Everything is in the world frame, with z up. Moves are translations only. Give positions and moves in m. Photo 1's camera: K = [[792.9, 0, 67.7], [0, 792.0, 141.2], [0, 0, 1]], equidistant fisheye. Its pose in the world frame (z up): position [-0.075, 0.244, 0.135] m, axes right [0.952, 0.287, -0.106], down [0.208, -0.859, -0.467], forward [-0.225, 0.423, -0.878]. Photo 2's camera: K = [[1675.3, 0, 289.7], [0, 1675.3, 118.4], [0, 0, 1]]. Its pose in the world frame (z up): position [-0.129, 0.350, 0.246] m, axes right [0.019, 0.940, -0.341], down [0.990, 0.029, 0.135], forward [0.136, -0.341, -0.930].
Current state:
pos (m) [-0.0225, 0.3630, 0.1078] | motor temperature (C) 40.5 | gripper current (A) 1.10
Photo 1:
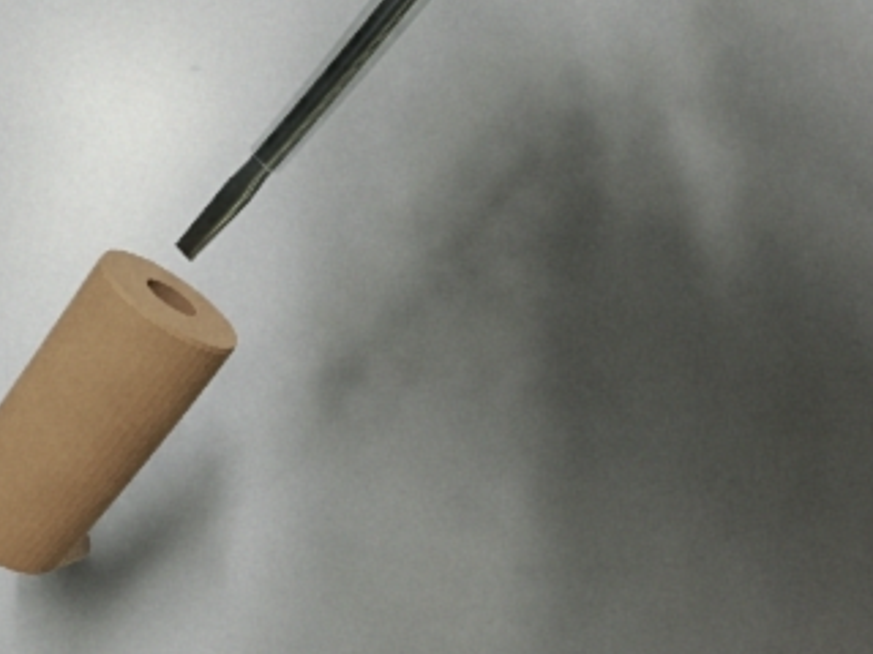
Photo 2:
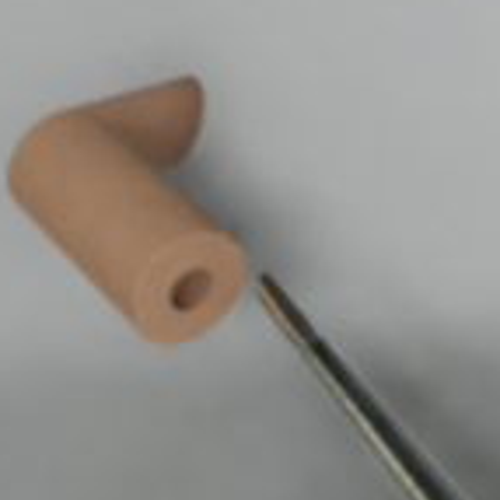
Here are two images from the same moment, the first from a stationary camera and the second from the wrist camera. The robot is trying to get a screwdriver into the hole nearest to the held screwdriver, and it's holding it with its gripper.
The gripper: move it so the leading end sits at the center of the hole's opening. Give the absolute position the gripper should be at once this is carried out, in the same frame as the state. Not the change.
[-0.0221, 0.3561, 0.1135]
